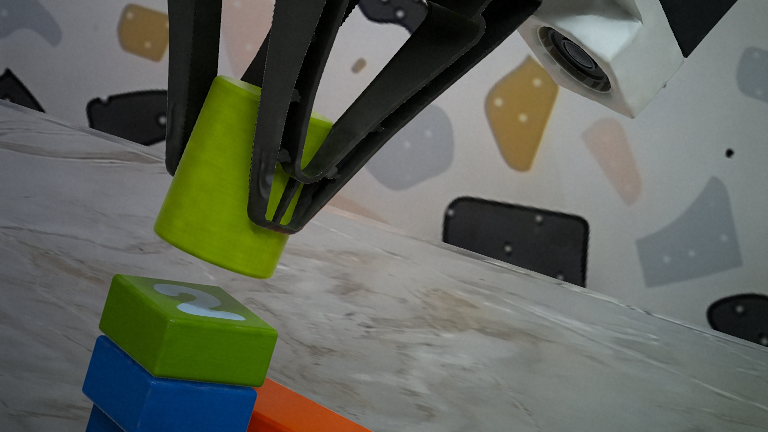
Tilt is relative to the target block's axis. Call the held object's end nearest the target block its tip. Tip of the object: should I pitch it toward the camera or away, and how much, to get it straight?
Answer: Away, 6°
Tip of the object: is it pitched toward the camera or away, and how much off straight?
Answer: Toward, 6°
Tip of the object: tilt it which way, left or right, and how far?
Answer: 6° to the right
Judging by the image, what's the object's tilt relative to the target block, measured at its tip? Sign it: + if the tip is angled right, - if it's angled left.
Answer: -6°
